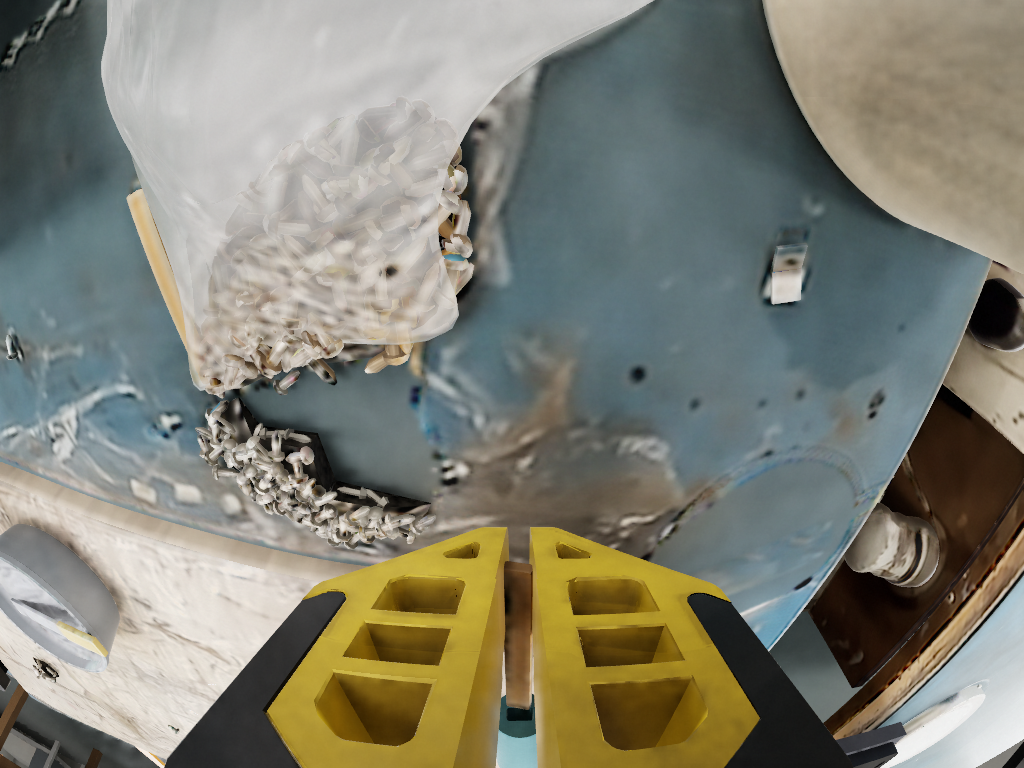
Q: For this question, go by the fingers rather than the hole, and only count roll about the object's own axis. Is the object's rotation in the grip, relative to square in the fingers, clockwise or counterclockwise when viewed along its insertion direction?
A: Clockwise
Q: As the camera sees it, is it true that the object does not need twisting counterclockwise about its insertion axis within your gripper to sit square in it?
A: No
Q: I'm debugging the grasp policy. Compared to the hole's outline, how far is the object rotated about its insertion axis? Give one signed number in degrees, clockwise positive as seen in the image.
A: 13°
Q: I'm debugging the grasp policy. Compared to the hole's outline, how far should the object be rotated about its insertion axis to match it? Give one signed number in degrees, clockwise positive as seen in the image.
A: -13°
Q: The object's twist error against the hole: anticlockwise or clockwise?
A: The twist error is clockwise.
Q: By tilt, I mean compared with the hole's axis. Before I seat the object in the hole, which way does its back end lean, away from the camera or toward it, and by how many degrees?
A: Away from the camera, by 5 degrees.
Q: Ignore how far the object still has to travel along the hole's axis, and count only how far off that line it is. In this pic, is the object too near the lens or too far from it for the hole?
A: Too near
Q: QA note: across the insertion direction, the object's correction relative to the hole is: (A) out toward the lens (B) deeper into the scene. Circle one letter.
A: B
